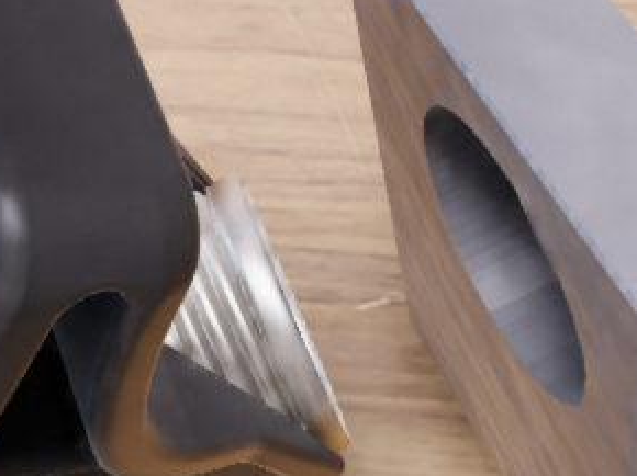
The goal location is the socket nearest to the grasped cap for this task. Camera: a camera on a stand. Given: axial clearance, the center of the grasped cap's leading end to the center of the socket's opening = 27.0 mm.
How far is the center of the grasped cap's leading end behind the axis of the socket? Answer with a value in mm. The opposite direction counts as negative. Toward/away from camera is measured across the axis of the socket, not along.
7
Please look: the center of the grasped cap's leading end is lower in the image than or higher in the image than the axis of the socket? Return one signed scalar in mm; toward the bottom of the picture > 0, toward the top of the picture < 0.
-5
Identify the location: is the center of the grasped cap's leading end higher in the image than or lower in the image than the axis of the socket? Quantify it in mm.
Higher, 5 mm
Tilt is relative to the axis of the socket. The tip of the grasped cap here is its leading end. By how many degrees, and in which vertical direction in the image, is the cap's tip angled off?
2.8° down
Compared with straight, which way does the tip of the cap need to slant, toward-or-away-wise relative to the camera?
Away from the camera
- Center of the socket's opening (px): (500, 257)
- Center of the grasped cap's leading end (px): (295, 309)
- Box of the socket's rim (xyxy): [423, 105, 586, 406]
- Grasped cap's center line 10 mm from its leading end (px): (226, 338)
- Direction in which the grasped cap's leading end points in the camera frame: [0.92, -0.38, 0.11]
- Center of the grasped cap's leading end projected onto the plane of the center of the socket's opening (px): (471, 226)
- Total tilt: 6.8 deg
